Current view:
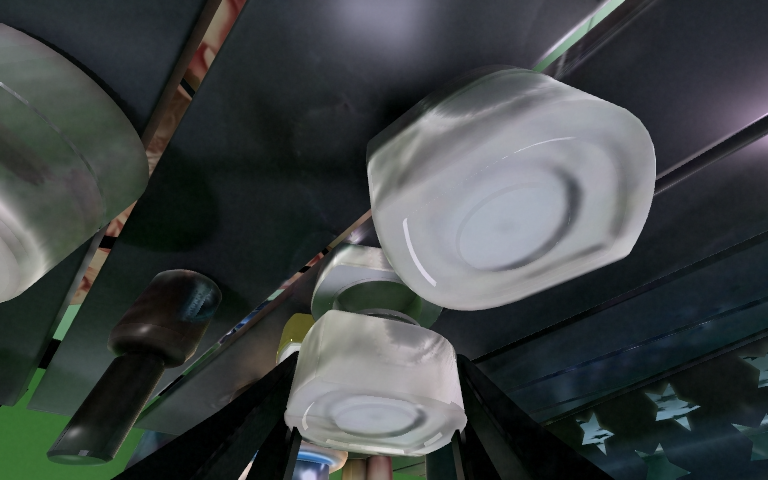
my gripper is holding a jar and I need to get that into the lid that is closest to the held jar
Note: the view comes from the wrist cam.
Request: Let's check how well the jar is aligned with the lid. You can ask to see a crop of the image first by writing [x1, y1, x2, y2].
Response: [240, 250, 470, 480]
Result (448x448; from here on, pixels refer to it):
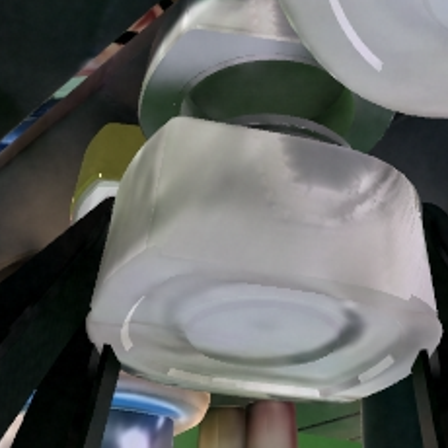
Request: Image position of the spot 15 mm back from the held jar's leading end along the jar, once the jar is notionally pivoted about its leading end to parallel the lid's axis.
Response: [271, 251]
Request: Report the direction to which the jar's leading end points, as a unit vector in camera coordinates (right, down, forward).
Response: [0.01, -0.58, 0.81]
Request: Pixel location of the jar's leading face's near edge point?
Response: [266, 113]
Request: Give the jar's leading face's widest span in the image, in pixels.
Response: 180
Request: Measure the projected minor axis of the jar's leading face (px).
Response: 107
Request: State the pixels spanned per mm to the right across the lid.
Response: 4.6
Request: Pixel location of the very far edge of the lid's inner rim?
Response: [270, 166]
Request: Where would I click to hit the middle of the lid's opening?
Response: [268, 119]
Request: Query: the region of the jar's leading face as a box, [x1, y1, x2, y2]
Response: [179, 113, 358, 221]
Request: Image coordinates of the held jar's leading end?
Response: [268, 172]
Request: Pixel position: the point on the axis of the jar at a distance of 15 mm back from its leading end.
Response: [265, 248]
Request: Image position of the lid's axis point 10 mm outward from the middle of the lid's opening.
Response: [270, 160]
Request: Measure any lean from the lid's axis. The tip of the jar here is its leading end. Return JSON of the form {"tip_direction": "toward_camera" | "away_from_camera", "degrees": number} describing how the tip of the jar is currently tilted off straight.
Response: {"tip_direction": "away_from_camera", "degrees": 4}
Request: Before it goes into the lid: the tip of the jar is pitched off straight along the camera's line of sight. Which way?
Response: Away from the lens
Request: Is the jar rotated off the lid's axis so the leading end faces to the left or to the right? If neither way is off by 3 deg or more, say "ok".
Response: Right
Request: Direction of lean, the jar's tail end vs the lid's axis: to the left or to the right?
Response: Left
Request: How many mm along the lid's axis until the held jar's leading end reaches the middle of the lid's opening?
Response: 13 mm
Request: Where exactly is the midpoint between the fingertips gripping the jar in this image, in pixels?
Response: [266, 232]
